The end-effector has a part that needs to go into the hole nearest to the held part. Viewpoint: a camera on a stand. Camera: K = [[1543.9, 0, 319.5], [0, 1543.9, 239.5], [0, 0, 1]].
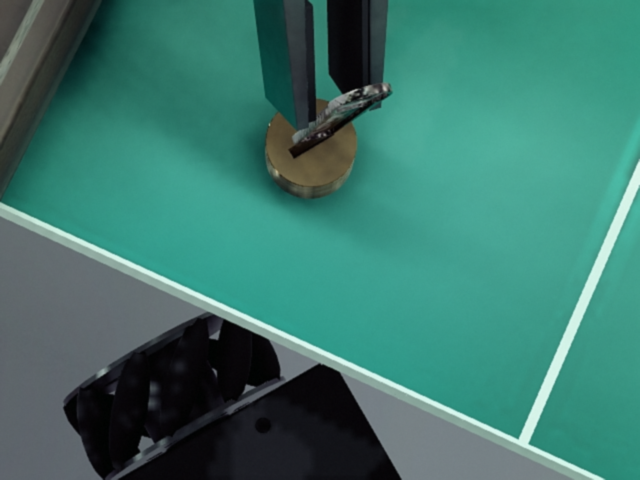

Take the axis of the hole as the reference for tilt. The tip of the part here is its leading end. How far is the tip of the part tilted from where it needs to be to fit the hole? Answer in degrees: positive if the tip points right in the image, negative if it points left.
-17°
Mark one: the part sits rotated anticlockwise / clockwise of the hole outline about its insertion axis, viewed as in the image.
clockwise
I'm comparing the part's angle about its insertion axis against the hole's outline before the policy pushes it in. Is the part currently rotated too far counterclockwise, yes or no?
No.
